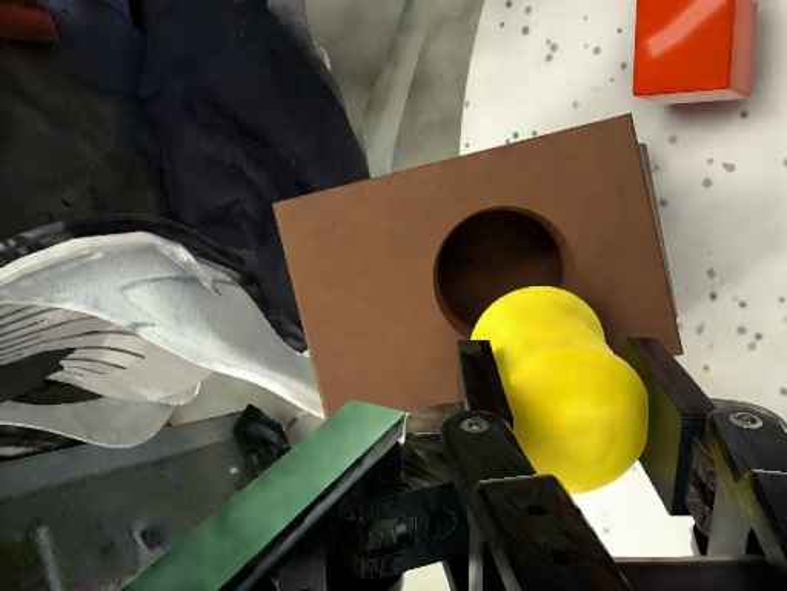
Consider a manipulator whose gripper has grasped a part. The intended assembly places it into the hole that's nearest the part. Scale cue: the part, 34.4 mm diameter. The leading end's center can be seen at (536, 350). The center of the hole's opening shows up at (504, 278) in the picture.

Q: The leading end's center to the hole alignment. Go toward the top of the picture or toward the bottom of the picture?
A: Up
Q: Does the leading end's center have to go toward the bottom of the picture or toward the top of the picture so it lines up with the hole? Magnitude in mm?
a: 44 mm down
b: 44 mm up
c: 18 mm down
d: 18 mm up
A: d
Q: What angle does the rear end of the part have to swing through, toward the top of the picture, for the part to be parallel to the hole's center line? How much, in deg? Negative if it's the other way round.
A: 12
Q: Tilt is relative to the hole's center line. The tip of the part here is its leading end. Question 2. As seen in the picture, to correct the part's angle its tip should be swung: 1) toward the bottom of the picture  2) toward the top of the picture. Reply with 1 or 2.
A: 1
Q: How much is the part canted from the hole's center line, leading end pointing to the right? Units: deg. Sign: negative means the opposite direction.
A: -5
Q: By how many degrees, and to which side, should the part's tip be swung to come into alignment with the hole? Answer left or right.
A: 5 degrees, right
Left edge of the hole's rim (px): (432, 277)
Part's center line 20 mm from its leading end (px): (551, 382)
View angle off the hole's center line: 4 degrees
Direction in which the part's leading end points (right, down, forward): [0.01, -0.29, 0.96]
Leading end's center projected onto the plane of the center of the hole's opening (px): (534, 347)
